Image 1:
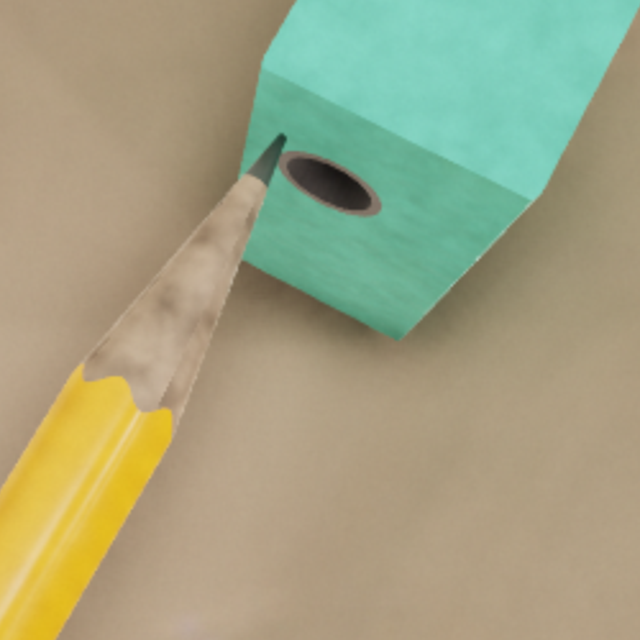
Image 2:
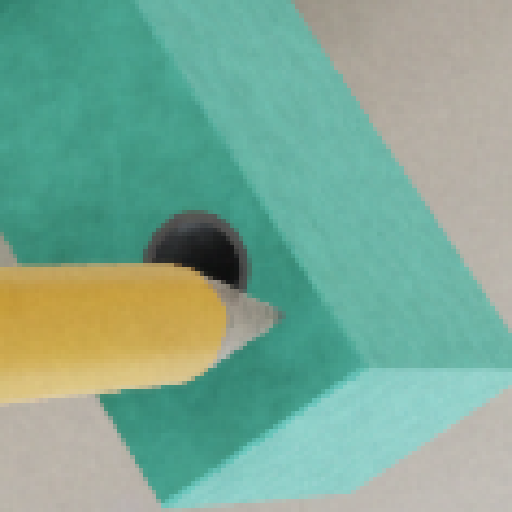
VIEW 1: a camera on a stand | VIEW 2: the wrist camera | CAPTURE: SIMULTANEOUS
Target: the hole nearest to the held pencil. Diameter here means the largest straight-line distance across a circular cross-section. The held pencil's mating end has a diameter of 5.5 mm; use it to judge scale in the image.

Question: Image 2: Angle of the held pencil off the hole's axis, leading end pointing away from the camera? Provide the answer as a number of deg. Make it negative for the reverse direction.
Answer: 3
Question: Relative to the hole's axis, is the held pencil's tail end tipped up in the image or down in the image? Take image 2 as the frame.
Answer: Down
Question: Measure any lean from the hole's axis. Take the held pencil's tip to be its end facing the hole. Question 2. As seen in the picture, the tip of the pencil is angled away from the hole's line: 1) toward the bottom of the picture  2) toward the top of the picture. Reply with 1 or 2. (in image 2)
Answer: 2
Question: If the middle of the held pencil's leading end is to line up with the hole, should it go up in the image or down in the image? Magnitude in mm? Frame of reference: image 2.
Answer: Up, 2.7 mm
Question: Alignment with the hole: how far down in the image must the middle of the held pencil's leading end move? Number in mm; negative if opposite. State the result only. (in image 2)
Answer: -2.7
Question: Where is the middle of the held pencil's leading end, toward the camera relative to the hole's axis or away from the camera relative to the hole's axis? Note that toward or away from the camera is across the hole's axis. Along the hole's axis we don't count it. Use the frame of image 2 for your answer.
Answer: Toward
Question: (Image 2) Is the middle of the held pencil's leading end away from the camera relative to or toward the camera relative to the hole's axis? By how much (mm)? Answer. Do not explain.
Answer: Toward, 6.6 mm
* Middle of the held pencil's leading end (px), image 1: [283, 135]
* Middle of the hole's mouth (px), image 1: [328, 184]
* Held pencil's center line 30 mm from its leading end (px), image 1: [37, 547]
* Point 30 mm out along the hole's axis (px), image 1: [110, 573]
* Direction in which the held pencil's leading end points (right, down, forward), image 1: [0.51, -0.84, 0.20]
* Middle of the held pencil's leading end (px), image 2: [281, 315]
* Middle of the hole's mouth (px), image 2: [195, 268]
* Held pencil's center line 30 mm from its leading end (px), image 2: [106, 327]
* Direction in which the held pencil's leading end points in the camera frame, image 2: [0.52, 0.10, 0.85]
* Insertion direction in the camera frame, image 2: [0.56, 0.13, 0.82]
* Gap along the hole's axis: 0.8 mm
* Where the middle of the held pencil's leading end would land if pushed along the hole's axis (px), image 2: [286, 315]
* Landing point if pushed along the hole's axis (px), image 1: [289, 124]
